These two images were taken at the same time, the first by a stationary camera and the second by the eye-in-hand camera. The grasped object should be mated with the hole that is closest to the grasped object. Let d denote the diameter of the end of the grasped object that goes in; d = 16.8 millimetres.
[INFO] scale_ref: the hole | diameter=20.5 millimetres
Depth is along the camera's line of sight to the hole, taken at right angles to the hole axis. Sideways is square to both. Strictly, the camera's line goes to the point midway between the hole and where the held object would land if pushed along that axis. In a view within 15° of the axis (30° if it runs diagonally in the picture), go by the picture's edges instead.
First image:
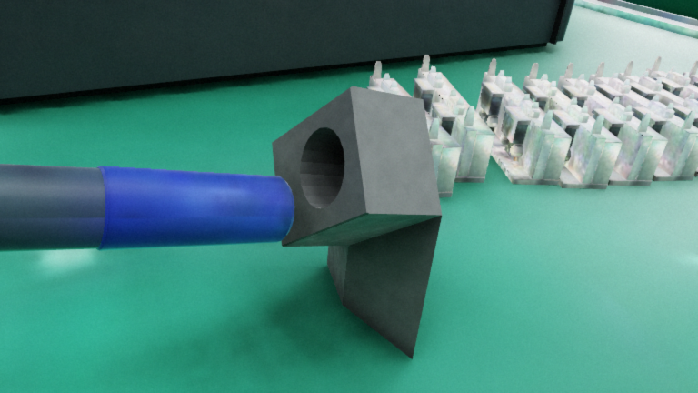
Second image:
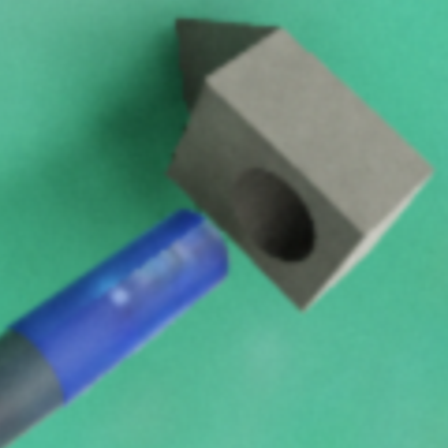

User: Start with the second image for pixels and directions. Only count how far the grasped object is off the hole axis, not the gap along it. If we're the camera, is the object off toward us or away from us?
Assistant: away from us

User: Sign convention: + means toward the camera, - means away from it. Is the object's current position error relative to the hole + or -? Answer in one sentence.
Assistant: The error is -.

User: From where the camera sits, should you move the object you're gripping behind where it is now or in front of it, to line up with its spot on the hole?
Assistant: In front
